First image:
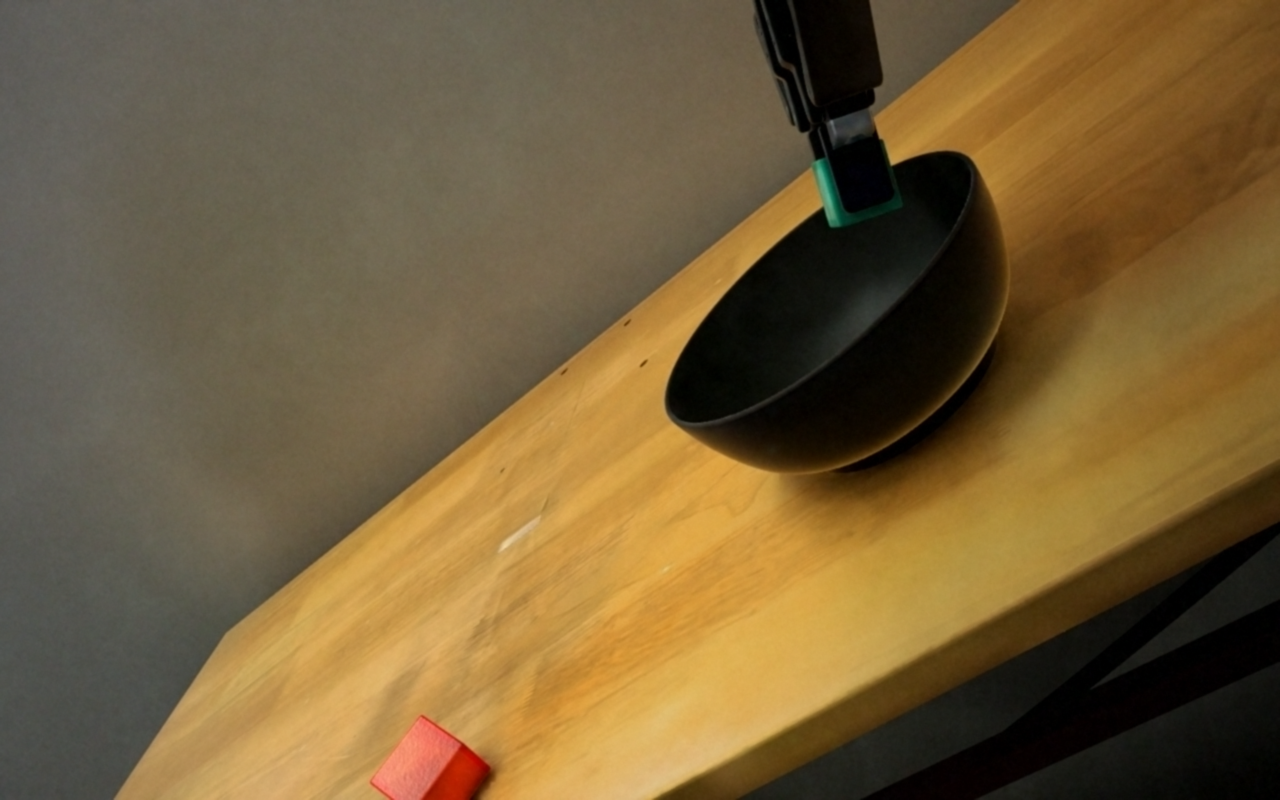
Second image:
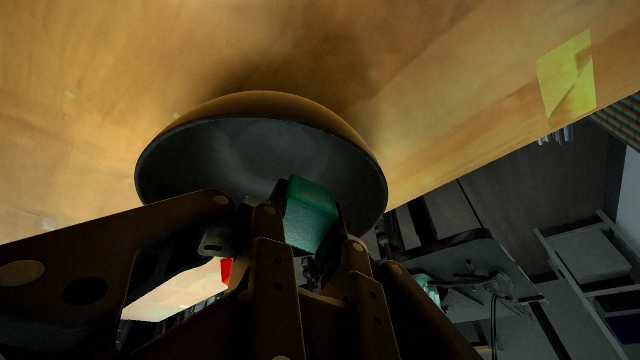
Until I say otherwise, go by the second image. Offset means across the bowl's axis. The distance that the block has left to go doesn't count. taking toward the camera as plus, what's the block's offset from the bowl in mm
+31.3 mm

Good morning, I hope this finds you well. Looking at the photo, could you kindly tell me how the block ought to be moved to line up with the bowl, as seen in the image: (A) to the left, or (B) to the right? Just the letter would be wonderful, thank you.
A

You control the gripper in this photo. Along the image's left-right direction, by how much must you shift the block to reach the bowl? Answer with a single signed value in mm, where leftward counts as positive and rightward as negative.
+21.0 mm

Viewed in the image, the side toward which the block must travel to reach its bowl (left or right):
Left

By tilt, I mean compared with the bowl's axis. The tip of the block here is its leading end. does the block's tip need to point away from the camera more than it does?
no

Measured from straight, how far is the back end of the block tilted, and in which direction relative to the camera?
26°, toward the camera

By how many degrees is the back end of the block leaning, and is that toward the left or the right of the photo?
2°, toward the left.

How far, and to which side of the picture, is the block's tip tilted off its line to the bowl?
2° to the right

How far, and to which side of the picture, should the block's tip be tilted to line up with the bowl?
2° to the left
